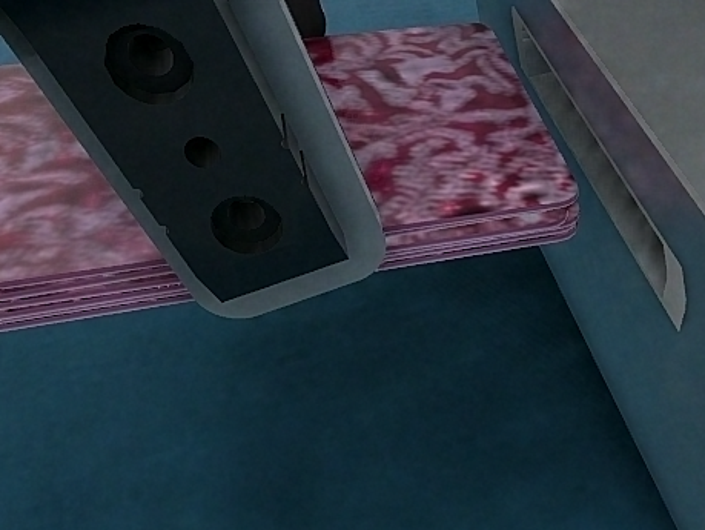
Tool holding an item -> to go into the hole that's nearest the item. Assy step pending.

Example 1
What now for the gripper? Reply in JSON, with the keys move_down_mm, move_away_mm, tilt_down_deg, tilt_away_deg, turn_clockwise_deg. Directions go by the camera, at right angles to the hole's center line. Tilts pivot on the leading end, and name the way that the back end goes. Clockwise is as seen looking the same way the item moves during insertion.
{"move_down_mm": 5.9, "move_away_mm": -9.4, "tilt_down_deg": 6, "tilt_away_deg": 2, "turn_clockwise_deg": 2}
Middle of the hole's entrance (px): (584, 146)
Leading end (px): (531, 115)
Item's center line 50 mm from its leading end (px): (180, 158)
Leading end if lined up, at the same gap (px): (553, 153)
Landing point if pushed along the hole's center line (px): (560, 107)
